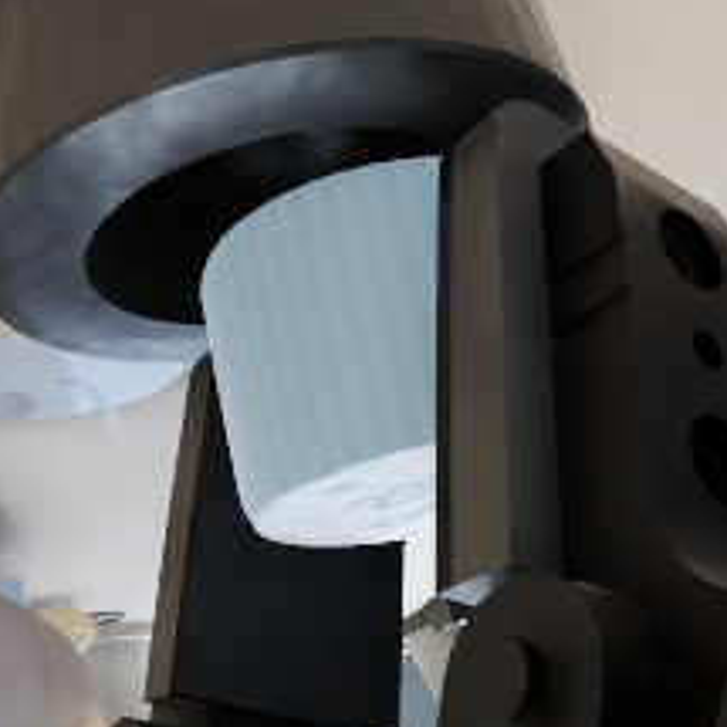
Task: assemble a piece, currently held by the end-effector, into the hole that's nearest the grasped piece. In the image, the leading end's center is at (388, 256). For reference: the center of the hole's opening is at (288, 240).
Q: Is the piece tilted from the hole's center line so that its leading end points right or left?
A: Right

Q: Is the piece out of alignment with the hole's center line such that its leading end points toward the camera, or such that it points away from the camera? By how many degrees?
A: Away, 3 degrees

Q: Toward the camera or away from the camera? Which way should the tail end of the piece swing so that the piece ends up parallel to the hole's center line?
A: Away

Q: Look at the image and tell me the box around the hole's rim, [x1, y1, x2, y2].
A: [84, 126, 485, 324]

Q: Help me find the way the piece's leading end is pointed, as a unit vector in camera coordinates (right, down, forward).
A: [-0.23, -0.82, 0.52]

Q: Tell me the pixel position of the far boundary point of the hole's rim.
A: (314, 311)

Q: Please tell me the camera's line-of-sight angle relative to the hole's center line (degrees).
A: 65 degrees

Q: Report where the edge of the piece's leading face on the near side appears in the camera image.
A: (372, 160)

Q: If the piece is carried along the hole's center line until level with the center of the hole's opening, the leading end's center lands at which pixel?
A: (380, 226)

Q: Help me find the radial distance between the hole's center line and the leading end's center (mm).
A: 8.5 mm
